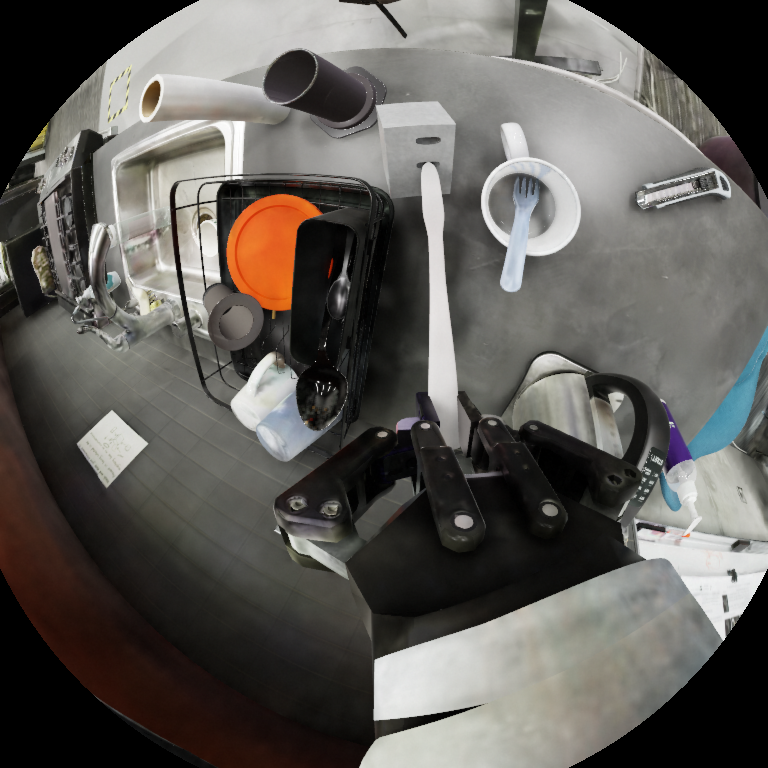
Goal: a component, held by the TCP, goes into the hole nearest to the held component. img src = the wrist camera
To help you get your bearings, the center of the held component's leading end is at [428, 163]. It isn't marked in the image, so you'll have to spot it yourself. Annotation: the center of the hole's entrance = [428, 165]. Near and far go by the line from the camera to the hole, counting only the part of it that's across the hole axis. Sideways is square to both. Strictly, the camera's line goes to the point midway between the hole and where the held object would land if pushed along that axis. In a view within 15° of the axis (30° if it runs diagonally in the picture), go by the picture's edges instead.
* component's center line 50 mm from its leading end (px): [433, 202]
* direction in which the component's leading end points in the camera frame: [0.02, -0.98, 0.17]
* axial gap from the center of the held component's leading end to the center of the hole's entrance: 2.7 mm
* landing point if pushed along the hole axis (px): [427, 161]
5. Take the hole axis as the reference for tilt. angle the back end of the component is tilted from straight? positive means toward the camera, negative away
-3°
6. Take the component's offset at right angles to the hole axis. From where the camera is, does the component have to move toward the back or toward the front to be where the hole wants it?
back
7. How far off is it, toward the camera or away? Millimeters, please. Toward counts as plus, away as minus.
+3.9 mm
